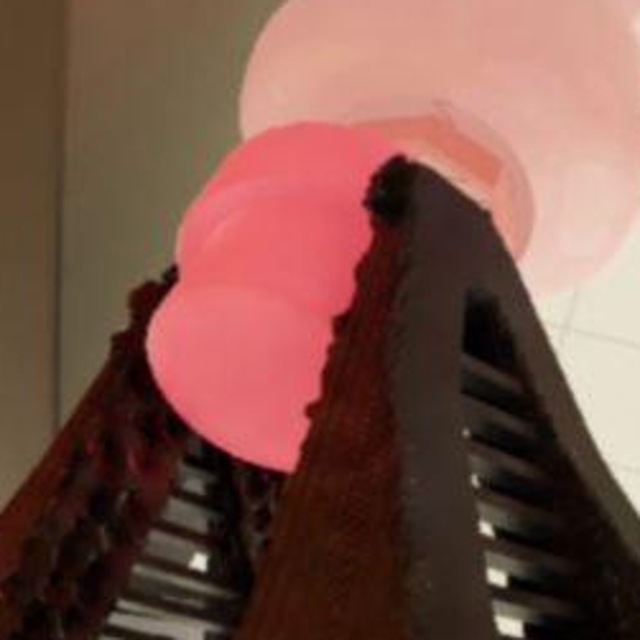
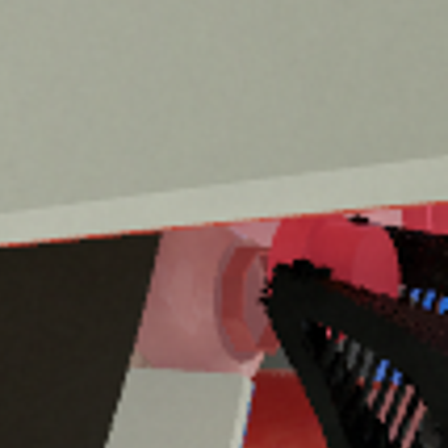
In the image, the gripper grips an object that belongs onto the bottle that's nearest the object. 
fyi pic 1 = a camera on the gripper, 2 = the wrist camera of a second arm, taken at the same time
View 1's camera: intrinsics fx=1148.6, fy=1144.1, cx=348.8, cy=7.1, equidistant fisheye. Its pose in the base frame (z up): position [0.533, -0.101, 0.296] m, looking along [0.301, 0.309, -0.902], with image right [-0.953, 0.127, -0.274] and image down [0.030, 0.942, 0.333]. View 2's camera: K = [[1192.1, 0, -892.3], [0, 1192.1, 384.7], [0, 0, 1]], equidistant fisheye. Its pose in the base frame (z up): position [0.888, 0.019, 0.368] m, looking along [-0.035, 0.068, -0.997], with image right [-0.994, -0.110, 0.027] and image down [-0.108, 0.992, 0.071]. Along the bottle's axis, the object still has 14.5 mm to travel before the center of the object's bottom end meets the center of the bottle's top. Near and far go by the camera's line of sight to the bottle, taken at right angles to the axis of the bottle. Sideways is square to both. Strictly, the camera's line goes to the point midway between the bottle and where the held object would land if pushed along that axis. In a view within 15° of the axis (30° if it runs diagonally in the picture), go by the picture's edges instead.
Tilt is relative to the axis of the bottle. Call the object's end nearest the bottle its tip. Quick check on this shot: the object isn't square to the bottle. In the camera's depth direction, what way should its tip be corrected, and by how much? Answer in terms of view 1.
Away from the camera, 5°
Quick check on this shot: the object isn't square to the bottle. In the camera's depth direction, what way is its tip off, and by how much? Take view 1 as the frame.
Toward the camera, 5°
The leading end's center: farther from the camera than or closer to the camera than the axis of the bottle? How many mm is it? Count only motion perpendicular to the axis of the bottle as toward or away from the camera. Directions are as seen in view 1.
closer, 4 mm
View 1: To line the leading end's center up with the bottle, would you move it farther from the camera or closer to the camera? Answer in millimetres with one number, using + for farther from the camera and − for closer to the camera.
+4
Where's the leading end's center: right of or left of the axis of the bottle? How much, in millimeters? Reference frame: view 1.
left, 6 mm
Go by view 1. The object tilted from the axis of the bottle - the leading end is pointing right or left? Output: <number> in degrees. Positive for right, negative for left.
+1
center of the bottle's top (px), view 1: (400, 234)
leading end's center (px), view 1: (340, 247)
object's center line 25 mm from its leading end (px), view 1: (265, 377)
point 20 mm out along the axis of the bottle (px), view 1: (361, 315)
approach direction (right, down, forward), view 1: [0.27, -0.33, 0.90]
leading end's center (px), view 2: (302, 274)
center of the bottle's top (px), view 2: (267, 300)
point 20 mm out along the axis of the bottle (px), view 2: (322, 301)
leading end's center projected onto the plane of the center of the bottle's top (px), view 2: (263, 274)
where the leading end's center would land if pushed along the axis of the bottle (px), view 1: (370, 193)
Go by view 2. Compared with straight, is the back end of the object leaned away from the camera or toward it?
Toward the camera
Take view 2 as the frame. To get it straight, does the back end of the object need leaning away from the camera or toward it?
Away from the camera
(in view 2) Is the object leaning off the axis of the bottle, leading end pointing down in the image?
no
